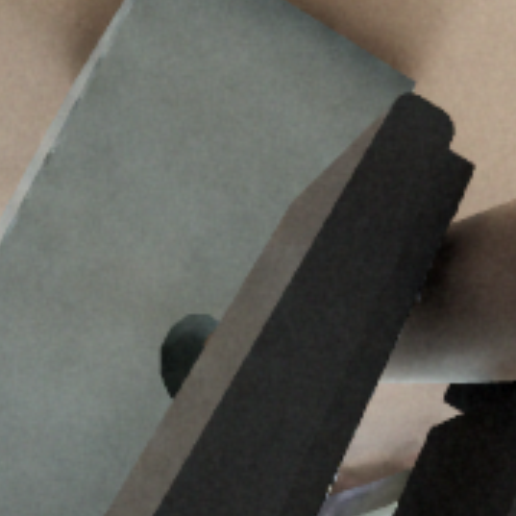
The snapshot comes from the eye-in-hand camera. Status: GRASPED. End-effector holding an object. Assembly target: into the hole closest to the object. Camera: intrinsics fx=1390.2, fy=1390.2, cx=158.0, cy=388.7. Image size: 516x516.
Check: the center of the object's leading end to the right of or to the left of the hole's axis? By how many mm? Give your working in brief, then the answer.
Leading end at (225, 352), hole at (208, 366)
Gap along the axis ≈ 12.4 mm
Pushed straight in, it lands at (186, 382)
Its miss has a component of 22.3 px left
Scale that way ≈ 7.87 px/mm
Offset = 22.3 / 7.87 = 2.8 mm
Answer: Left, 2.8 mm
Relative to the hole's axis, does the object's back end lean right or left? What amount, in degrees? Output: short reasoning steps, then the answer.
Leading end at (225, 352)
50 mm back along its center line: (358, 324)
If it were straight, that would be at (468, 171)
The difference has a component of 103.4 px left
At about 11.67 px/mm, that's 103.4 / 11.67 = 8.9 mm
Its back end leans asin(8.9 / 50) = 10° that way, so its leading end points right
Answer: Left, 10°
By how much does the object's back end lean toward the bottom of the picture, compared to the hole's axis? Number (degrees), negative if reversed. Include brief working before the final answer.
Leading end at (225, 352)
50 mm back along its center line: (358, 324)
If it were straight, that would be at (468, 171)
The difference has a component of 156.1 px toward the bottom of the picture
At about 12.23 px/mm, that's 156.1 / 12.23 = 12.8 mm
Its back end leans asin(12.8 / 50) = 15° that way, so its leading end points toward the top of the picture
Answer: 15
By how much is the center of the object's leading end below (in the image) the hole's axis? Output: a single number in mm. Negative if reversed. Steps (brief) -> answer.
Leading end at (225, 352), hole at (208, 366)
Gap along the axis ≈ 12.4 mm
Pushed straight in, it lands at (186, 382)
Its miss has a component of 18.2 px toward the bottom of the picture
Scale that way ≈ 8.05 px/mm
Offset = 18.2 / 8.05 = 2.3 mm
Answer: 2.3
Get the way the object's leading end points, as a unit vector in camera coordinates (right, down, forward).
[-0.15, 0.02, 0.99]
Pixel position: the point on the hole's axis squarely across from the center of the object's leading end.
(249, 335)
